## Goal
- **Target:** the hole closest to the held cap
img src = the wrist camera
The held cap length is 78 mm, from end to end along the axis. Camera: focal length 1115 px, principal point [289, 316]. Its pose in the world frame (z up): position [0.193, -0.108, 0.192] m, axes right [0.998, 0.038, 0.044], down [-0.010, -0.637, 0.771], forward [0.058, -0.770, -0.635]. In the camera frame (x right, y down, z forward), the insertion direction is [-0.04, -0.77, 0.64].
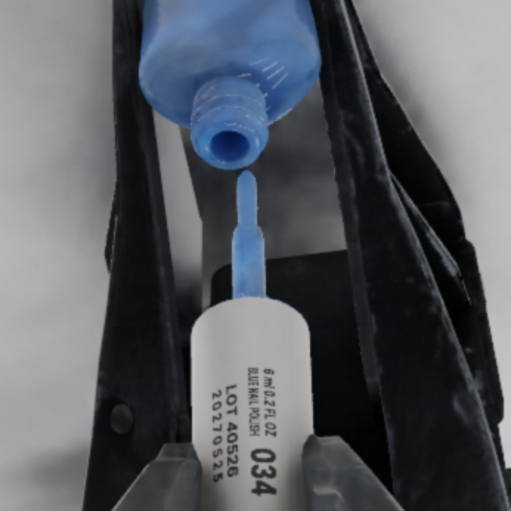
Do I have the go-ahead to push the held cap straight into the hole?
No. Shift the held cap 2.6 mm left and 2.0 mm to the near side. Then guide it straight in.
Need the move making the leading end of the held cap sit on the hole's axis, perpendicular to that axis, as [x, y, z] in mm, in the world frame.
[-2.7, 1.9, 0.0]
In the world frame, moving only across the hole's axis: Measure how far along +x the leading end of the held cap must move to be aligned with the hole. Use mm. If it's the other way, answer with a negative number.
-2.7
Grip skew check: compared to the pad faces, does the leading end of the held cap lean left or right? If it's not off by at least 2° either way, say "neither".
neither
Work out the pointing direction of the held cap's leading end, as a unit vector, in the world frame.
[0.00, -0.03, -1.00]
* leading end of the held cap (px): [246, 173]
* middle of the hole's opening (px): [229, 146]
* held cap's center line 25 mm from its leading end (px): [249, 287]
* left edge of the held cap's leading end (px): [237, 173]
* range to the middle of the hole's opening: 18.4 cm
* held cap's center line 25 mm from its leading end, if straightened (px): [249, 290]
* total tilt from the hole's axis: 1.6°
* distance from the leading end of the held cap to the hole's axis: 3.3 mm
